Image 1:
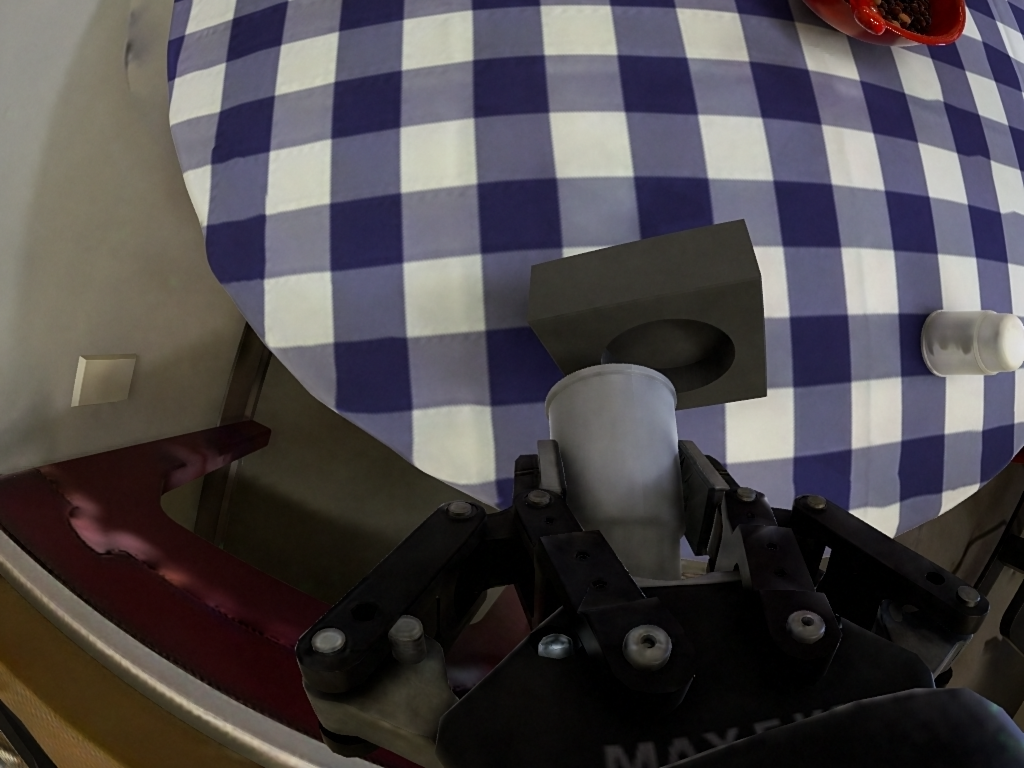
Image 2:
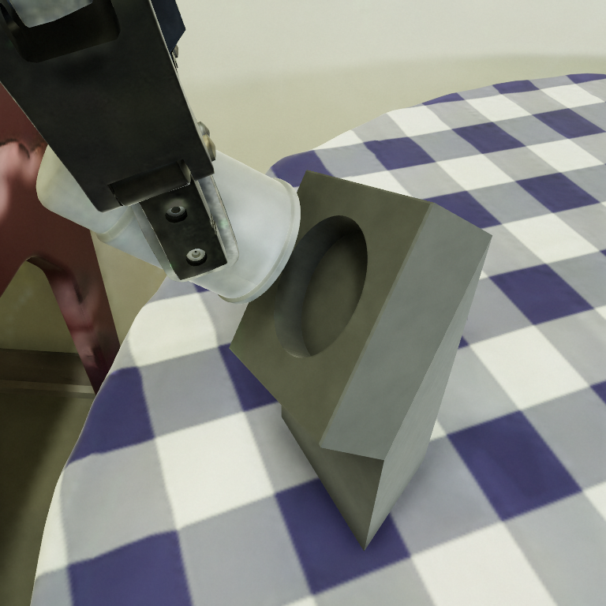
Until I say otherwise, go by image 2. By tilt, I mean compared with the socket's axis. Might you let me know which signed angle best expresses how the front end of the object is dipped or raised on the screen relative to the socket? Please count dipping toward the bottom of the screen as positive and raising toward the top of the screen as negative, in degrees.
+3°
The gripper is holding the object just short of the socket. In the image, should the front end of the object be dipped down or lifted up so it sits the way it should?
up
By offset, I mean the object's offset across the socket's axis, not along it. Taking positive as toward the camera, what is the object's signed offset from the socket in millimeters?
-20 mm
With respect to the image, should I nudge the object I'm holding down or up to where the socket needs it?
down
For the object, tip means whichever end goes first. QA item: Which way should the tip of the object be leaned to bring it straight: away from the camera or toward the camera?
The tip should be leaned 5° toward the camera.
